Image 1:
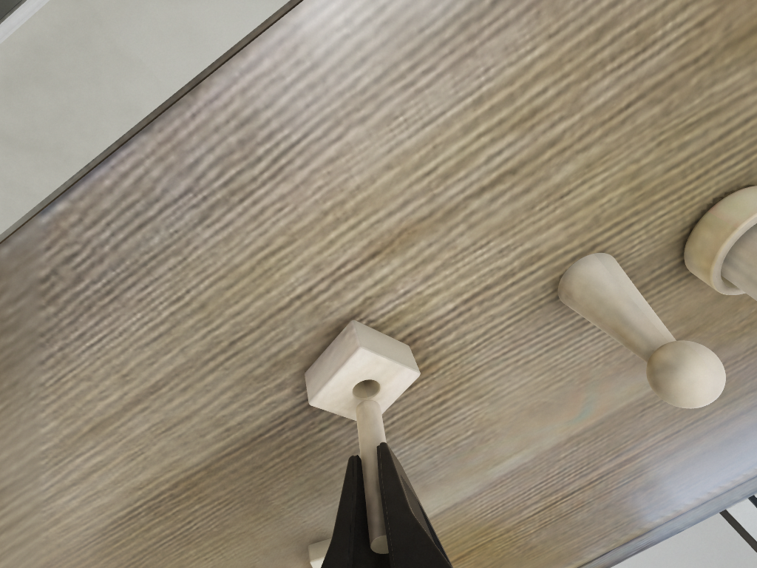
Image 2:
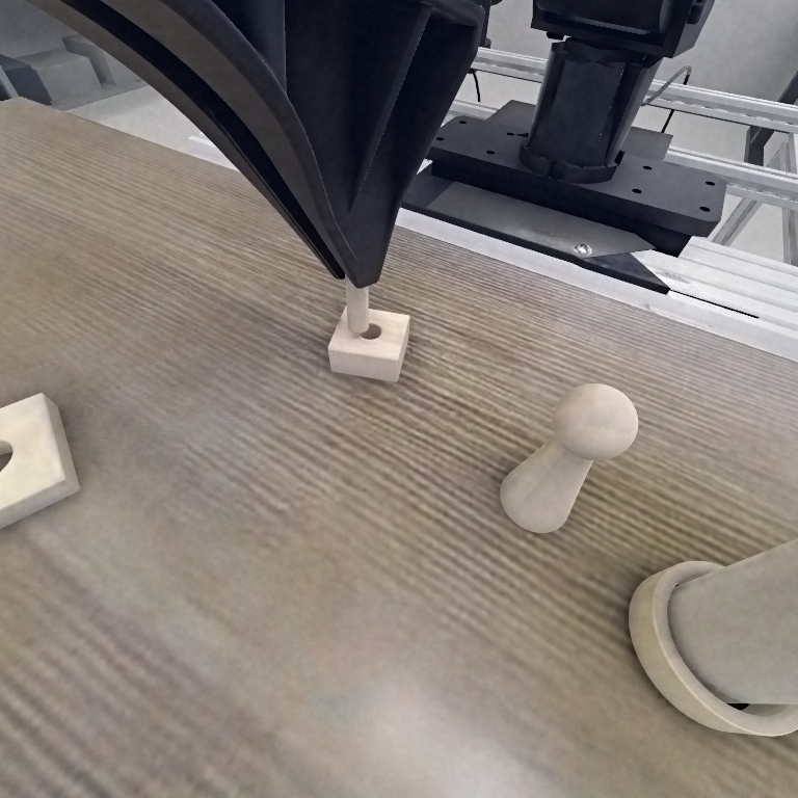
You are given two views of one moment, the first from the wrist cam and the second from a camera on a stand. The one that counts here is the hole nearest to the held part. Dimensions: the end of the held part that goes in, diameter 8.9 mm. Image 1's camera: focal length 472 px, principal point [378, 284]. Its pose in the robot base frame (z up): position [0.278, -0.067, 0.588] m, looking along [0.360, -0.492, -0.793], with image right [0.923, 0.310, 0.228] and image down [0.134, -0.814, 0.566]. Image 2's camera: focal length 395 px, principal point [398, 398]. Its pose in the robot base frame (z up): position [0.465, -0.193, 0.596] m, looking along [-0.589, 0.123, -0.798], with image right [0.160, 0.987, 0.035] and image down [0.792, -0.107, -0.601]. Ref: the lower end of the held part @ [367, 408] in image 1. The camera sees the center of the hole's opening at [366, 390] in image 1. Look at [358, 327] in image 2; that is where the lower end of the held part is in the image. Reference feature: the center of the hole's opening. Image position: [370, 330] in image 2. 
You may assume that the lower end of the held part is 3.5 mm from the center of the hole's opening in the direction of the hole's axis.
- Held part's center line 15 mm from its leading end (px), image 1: [373, 442]
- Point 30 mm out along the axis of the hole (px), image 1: [387, 464]
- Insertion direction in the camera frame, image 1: [-0.23, -0.57, 0.79]
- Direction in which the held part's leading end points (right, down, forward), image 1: [-0.13, -0.52, 0.84]
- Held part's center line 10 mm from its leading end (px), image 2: [357, 307]
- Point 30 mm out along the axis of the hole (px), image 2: [368, 271]
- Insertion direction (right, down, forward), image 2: [-0.03, 0.60, 0.80]
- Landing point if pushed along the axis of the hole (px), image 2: [358, 333]
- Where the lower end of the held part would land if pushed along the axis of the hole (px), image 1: [365, 400]
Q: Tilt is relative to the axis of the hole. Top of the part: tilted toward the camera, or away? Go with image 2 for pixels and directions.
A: Away
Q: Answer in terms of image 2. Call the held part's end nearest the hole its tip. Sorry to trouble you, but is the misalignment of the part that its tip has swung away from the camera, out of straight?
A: No
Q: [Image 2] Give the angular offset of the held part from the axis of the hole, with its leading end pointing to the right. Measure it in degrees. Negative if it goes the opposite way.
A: -1.4
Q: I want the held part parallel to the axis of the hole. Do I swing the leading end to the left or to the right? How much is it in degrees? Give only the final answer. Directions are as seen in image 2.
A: 1.4° right
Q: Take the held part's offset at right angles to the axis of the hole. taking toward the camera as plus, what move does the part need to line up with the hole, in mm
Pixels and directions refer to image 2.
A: -1.8 mm
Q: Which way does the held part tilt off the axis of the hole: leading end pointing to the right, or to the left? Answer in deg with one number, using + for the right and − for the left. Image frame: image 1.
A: 4.8
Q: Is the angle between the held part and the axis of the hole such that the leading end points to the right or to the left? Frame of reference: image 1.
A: Right
